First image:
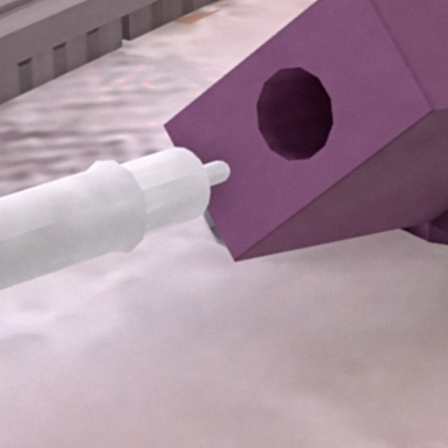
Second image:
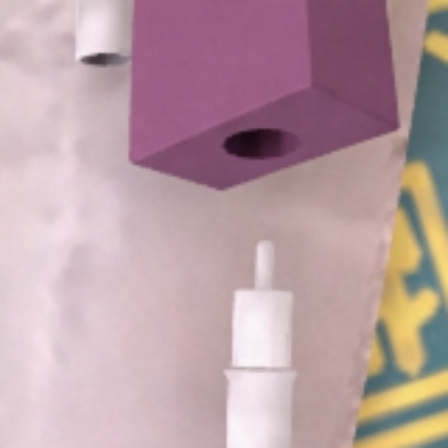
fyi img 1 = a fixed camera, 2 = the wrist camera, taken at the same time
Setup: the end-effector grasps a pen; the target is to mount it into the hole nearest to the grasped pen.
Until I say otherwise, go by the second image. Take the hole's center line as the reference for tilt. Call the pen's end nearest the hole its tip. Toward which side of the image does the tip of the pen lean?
Right

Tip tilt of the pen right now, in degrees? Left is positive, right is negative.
-4.2°

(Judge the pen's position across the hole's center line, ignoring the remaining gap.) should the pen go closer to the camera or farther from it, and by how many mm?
closer to the camera, 6.2 mm

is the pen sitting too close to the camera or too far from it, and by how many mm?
too far from the camera, 6.2 mm

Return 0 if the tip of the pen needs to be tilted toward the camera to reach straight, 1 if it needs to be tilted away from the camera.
1

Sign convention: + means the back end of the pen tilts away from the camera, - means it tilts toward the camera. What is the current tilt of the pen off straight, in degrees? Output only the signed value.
+8.4
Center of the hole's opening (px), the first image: (294, 114)
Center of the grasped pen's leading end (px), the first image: (226, 169)
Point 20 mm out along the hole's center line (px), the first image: (204, 125)
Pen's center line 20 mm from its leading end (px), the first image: (119, 204)
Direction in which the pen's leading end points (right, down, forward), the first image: [0.65, -0.12, 0.75]
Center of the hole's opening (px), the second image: (261, 144)
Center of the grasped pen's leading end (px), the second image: (265, 240)
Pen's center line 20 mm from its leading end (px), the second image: (261, 363)
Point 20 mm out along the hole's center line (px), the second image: (266, 264)
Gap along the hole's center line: 14.3 mm
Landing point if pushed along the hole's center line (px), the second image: (262, 158)
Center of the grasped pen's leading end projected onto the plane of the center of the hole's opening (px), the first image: (289, 159)

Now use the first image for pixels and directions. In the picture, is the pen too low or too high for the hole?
It's too low in the picture.

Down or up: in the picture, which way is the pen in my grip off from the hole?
down
